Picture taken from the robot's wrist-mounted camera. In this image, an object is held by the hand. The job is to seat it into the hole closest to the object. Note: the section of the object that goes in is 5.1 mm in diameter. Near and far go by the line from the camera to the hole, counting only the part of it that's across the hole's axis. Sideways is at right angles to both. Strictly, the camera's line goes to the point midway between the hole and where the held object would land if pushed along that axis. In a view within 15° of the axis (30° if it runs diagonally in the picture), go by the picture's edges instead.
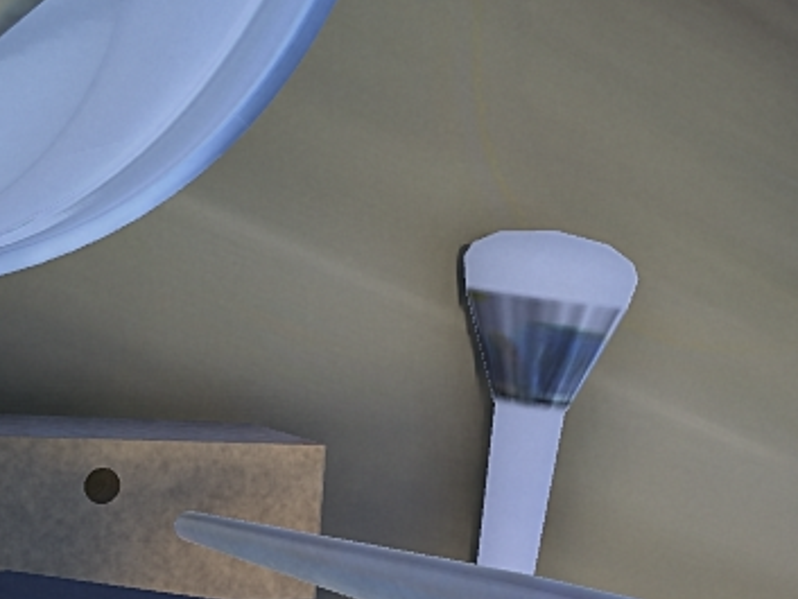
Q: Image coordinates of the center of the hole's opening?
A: [102, 485]

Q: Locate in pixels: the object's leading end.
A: [183, 524]

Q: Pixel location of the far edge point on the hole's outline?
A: [117, 494]

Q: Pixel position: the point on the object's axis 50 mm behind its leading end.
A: [385, 578]

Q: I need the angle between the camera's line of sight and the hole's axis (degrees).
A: 16°

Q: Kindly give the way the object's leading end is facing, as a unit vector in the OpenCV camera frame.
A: [-0.54, -0.03, 0.84]

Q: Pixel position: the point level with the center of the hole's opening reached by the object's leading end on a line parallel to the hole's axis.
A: [120, 490]

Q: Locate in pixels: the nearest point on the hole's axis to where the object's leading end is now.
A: [162, 519]

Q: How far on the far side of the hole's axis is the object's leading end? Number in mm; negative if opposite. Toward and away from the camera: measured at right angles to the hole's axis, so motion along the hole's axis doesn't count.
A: 3

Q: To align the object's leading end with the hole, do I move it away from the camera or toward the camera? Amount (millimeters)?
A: toward, 3 mm
